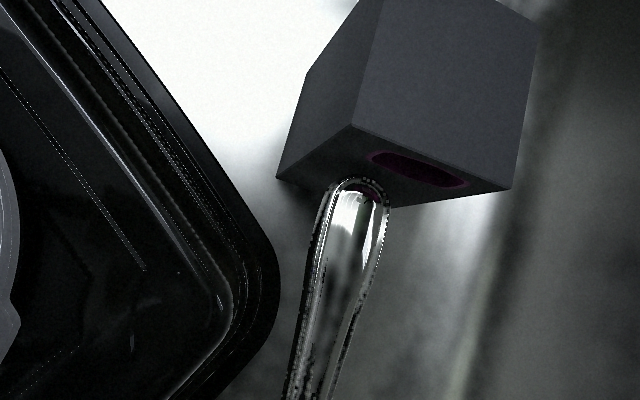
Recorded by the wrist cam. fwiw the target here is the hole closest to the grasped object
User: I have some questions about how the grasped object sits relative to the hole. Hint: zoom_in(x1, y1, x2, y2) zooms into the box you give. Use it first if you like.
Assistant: zoom_in(200, 80, 520, 400)
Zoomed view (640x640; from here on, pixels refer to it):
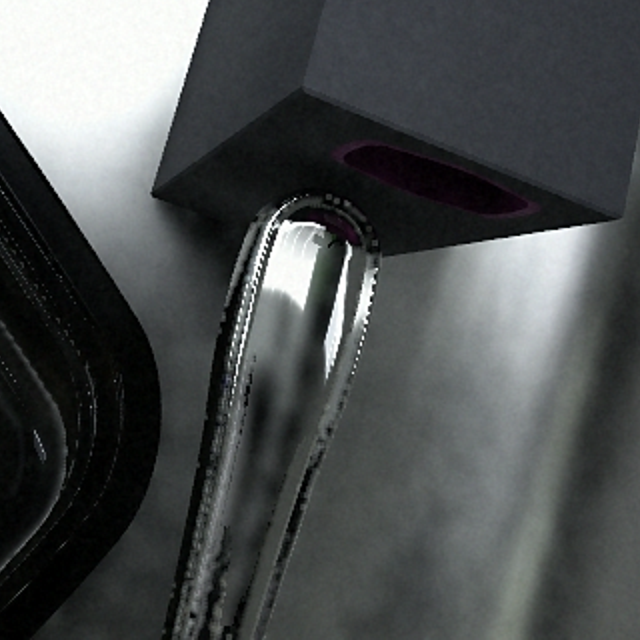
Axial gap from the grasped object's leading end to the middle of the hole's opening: 2.1 mm
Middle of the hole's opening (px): (435, 182)
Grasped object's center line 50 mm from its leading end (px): (236, 550)
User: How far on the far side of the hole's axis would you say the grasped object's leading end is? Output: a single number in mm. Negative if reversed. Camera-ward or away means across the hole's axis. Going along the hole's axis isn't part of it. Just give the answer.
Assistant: 9.7
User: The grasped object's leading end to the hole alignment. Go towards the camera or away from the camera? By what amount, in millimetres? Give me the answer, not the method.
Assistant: Towards, 9.7 mm
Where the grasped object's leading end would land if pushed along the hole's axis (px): (332, 181)
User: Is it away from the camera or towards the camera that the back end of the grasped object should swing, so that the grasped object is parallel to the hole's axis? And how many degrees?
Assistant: Away, 4°
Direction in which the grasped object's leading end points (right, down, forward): [0.27, -0.93, 0.25]
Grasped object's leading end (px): (329, 194)
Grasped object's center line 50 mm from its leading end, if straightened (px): (239, 547)
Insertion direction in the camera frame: [0.26, -0.95, 0.19]
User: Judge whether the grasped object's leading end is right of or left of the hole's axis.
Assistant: Left
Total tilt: 4°
